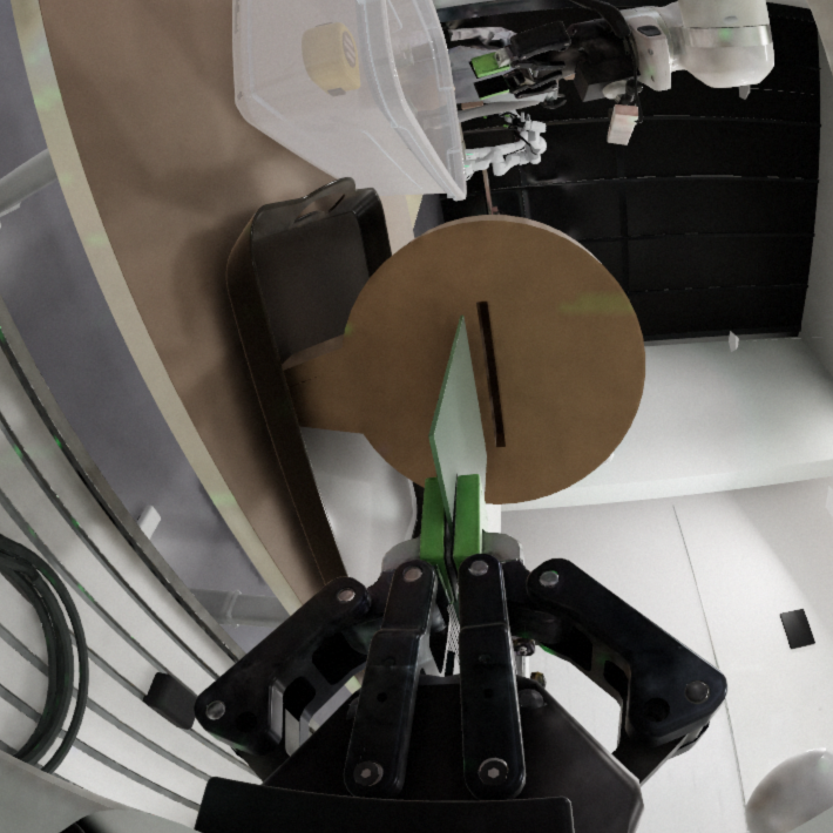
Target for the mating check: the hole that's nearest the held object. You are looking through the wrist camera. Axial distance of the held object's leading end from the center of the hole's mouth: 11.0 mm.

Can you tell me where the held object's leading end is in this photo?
[474, 389]
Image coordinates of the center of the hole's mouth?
[492, 378]
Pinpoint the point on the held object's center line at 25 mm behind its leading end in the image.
[472, 411]
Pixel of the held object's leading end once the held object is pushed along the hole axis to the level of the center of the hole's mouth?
[476, 381]
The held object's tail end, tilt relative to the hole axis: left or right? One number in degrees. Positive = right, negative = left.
1.0
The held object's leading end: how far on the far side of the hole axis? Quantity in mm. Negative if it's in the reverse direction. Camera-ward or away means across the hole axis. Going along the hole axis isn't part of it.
2.8
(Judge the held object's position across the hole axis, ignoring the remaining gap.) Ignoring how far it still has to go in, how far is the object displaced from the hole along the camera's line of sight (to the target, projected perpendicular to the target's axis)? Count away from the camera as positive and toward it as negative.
+2.8 mm
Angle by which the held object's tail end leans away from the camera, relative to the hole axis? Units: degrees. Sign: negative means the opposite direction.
0.0
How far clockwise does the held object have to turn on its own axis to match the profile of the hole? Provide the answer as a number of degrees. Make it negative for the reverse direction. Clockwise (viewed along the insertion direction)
1.0
